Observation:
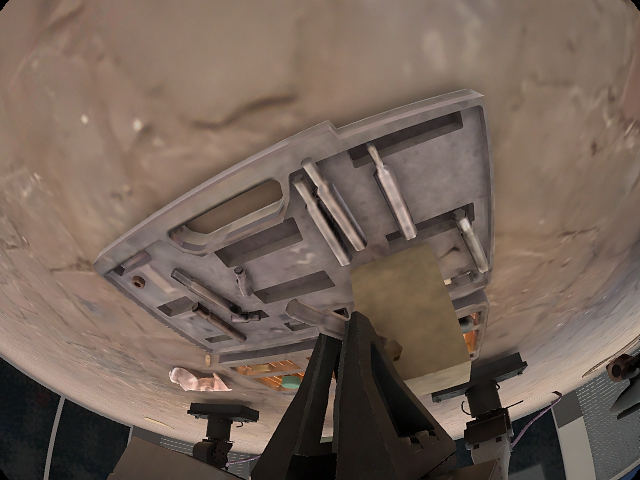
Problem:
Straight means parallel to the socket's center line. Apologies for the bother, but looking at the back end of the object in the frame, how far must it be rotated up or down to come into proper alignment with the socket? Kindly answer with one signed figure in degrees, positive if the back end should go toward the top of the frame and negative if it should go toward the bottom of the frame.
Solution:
+7°

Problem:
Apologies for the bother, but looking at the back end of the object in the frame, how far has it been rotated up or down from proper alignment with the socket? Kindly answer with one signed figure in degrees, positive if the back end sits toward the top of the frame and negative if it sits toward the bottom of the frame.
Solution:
-7°

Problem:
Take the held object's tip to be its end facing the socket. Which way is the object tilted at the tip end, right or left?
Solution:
Right

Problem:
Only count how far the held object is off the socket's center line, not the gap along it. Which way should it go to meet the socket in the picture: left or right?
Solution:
Right

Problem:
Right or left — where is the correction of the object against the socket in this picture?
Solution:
Right

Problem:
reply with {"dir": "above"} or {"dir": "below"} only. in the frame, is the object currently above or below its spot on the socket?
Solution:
{"dir": "above"}

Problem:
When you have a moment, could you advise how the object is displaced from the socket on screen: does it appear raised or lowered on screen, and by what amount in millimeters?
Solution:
Raised, 5.6 mm

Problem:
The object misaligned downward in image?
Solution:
No
